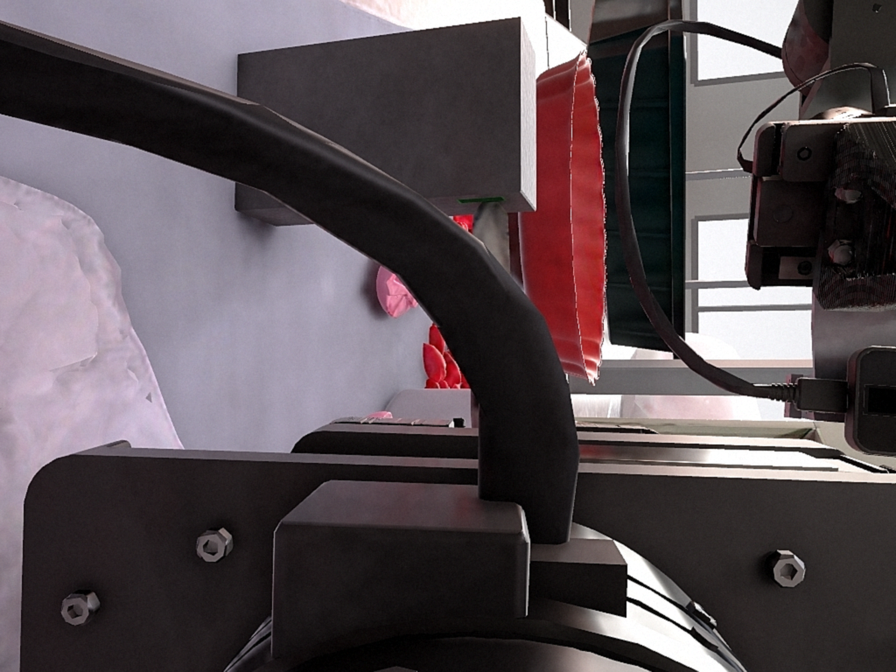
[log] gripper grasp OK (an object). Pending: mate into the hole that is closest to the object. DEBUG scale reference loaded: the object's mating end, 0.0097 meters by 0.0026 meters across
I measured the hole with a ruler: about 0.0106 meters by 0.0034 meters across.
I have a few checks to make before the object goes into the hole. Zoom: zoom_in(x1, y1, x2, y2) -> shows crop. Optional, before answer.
zoom_in(410, 150, 540, 280)
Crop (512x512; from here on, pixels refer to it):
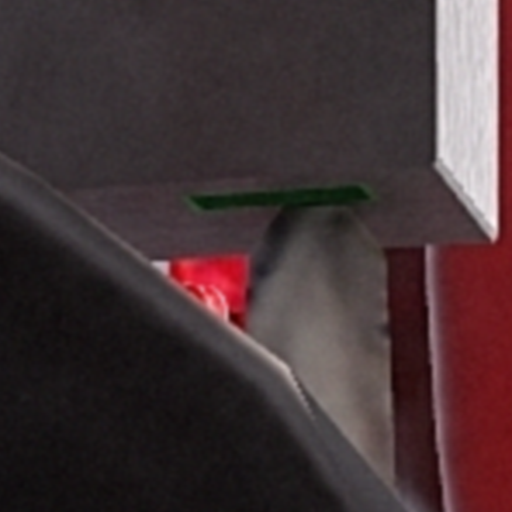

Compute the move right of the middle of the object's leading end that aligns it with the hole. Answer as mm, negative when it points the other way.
-2.2

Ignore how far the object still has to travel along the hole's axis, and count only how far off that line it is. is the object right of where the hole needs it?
yes

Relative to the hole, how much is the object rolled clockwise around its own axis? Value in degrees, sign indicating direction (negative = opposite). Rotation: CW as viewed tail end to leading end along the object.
13

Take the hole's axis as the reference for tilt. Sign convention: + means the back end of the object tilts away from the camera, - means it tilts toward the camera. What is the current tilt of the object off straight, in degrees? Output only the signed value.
+2

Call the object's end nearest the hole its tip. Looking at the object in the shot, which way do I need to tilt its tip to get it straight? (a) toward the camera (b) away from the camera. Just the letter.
b

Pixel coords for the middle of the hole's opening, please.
[279, 198]

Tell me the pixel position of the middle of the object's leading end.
[315, 208]

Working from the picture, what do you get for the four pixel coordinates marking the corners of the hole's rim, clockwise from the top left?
[188, 197], [359, 185], [370, 199], [202, 209]

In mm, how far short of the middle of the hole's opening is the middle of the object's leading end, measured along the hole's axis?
0.3 mm

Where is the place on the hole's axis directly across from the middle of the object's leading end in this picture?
[279, 203]

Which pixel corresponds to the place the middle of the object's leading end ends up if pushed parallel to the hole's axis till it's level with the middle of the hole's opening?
[315, 203]
